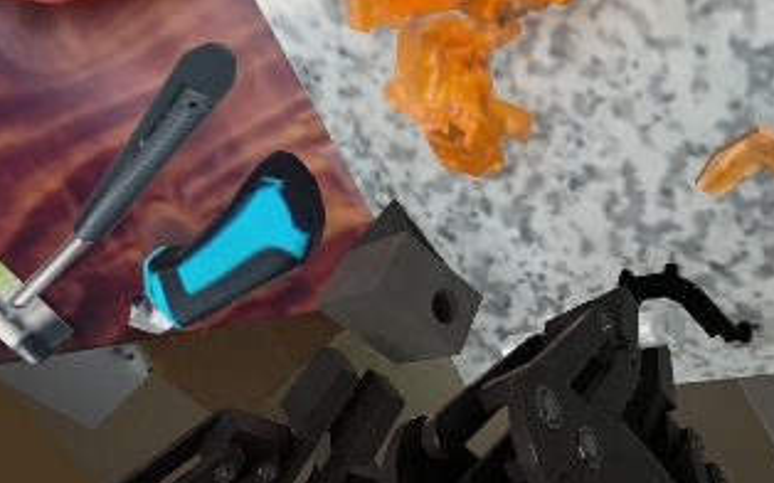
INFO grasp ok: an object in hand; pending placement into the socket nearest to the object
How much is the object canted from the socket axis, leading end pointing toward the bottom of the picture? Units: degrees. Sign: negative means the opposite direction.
0
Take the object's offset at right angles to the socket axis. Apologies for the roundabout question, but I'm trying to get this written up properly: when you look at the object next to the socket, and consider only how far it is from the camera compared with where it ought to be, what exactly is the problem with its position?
It's too far from the camera
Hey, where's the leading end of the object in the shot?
(511, 350)
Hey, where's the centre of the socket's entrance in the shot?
(445, 306)
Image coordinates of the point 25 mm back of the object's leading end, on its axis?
(579, 340)
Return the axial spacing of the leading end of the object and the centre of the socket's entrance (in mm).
16.2
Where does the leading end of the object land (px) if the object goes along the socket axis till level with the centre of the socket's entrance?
(473, 356)
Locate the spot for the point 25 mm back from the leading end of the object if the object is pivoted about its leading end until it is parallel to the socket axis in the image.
(578, 341)
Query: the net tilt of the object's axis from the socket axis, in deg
2
